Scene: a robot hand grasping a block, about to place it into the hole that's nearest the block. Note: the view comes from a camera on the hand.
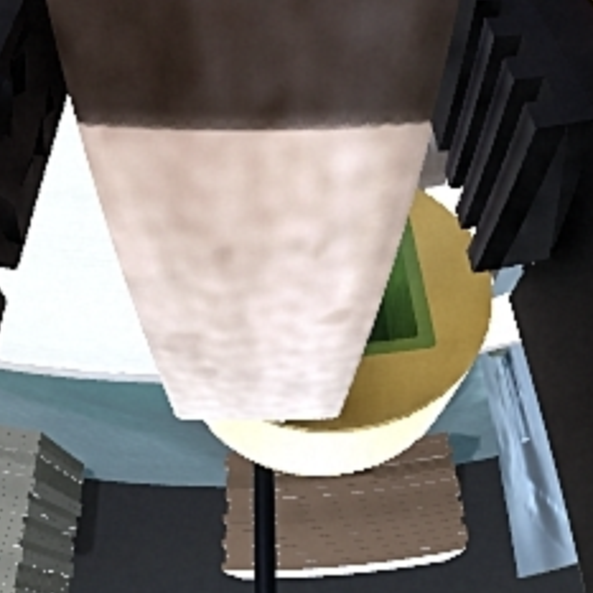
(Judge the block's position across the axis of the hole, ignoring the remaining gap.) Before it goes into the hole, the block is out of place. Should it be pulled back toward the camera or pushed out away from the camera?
Pushed out
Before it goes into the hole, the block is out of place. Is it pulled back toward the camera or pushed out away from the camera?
Pulled back
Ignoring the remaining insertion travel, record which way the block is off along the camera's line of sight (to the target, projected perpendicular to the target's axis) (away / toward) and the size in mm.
Toward, 25.4 mm
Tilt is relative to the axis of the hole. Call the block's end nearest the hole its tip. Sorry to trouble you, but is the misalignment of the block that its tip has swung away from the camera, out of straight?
Yes
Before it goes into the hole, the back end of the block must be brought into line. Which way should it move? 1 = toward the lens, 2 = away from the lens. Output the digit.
2
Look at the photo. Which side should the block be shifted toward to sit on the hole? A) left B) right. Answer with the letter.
B
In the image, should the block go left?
No
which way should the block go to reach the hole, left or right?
right
